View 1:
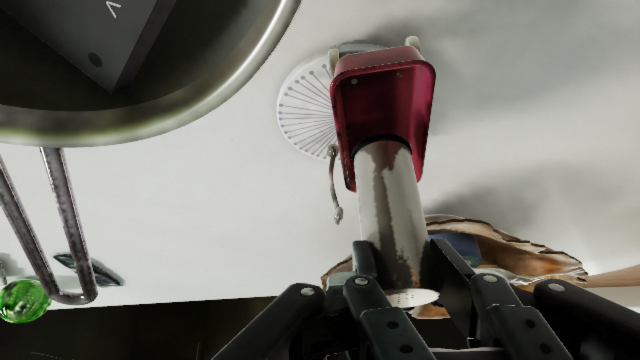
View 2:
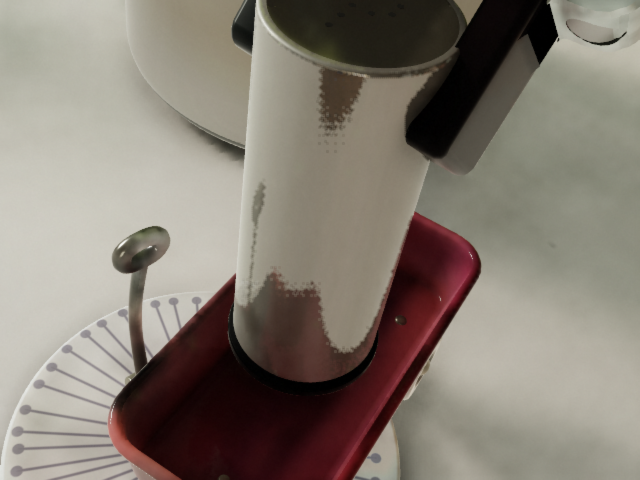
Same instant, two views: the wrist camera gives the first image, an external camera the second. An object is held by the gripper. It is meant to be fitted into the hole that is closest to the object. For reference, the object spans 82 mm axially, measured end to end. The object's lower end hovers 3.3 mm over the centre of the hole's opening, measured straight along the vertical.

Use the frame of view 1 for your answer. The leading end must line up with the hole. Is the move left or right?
Right

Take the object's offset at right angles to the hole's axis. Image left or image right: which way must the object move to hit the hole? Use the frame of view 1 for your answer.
Image right

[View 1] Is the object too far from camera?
Yes

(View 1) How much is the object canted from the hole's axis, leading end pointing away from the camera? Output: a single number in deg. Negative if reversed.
-1

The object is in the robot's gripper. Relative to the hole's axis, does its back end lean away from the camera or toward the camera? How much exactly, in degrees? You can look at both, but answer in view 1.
Away, 1°
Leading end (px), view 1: (381, 153)
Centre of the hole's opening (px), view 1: (383, 141)
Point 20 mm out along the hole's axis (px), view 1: (387, 169)
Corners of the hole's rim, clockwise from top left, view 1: (332, 78), (433, 63), (417, 184), (349, 192)
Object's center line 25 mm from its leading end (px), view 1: (386, 189)
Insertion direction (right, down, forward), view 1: [-0.03, -0.81, 0.58]
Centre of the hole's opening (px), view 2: (319, 326)
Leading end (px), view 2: (302, 331)
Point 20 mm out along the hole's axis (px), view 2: (333, 271)
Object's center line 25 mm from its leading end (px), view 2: (316, 260)
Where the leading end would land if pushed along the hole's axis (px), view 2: (301, 340)
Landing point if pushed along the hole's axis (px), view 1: (380, 148)
